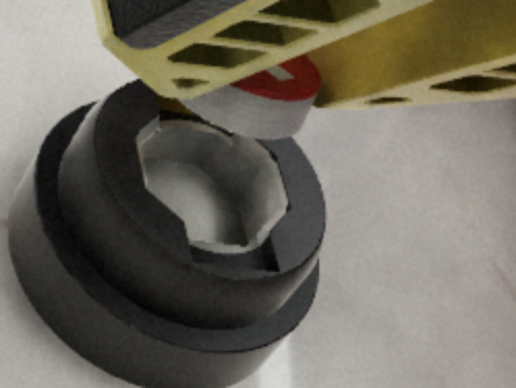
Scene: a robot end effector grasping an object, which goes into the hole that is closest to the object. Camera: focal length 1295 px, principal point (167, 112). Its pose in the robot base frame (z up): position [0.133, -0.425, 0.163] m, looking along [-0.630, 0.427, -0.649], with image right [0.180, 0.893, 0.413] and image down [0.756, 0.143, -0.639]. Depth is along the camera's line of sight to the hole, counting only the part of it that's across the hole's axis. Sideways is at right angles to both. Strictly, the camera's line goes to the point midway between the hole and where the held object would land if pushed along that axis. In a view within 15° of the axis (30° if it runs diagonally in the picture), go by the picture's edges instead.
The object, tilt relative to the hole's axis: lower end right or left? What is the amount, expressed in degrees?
Right, 11°

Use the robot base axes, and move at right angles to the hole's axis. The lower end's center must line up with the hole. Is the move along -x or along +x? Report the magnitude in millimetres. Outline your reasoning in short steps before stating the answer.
Move right ≈ 5.0 mm, along [0.61, 0.79, 0.00]
Move to the far side ≈ 0.1 mm, along [-0.79, 0.61, 0.00]
x: 5.0 × 0.61 + 0.1 × -0.79 = 3.0 mm
Answer: +x, 3.0 mm

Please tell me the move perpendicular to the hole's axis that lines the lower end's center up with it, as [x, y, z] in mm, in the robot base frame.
[3.0, 4.0, 0.0]

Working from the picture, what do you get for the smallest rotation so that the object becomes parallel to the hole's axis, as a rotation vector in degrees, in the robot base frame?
[-1, 16, 0]

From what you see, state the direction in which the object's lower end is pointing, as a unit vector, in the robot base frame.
[0.28, 0.02, -0.96]

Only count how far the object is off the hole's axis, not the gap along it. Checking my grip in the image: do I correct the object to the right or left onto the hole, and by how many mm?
Right, 5.0 mm

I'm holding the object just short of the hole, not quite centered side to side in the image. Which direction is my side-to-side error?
Leftward.

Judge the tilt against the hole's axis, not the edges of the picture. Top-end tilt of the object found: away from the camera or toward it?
The top end is tilted 12° away from the camera.

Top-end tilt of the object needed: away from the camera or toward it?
The top end needs tilting 12° toward the camera.

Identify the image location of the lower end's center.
(234, 98)

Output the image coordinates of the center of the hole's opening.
(216, 180)

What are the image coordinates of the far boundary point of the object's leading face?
(255, 75)

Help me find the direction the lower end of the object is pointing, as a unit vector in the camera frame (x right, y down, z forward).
[-0.33, 0.83, 0.46]

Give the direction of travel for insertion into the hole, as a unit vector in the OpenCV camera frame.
[-0.41, 0.64, 0.65]

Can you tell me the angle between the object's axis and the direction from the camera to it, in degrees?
64°

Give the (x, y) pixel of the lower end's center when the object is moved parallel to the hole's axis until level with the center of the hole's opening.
(190, 162)

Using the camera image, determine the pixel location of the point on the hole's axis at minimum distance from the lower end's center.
(261, 117)
